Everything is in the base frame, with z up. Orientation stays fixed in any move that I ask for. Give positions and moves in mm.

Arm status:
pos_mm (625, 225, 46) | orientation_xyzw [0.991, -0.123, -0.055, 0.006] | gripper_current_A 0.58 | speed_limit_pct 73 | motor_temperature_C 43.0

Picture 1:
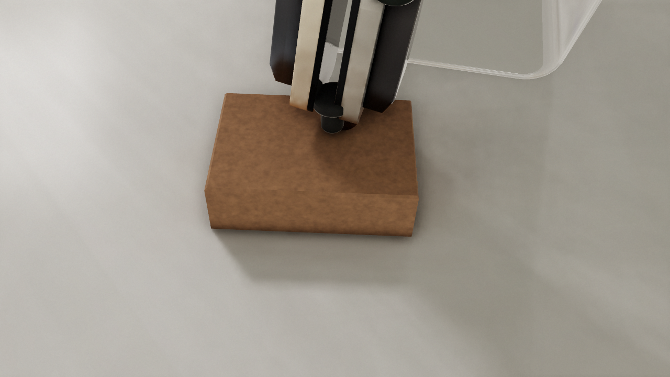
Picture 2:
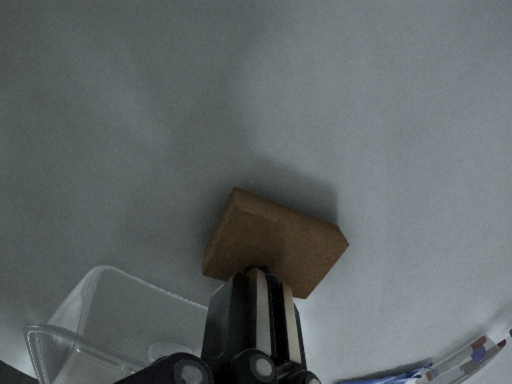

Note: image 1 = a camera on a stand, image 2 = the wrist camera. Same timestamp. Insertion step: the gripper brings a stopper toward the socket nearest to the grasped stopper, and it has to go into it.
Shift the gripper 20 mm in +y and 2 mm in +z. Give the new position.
(625, 245, 48)
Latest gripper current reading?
0.58 A
